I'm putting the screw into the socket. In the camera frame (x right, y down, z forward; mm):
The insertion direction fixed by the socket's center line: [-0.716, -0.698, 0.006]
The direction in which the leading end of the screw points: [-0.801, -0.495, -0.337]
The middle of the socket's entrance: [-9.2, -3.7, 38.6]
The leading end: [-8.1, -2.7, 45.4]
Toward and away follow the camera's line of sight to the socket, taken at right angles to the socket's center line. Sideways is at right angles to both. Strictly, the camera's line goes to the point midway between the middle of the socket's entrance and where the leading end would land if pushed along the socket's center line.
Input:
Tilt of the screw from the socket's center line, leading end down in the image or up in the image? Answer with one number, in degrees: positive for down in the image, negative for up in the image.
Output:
14

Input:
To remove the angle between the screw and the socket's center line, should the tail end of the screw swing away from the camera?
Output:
no

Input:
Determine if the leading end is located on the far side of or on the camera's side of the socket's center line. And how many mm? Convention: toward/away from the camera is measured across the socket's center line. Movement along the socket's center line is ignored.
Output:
far side, 6.7 mm
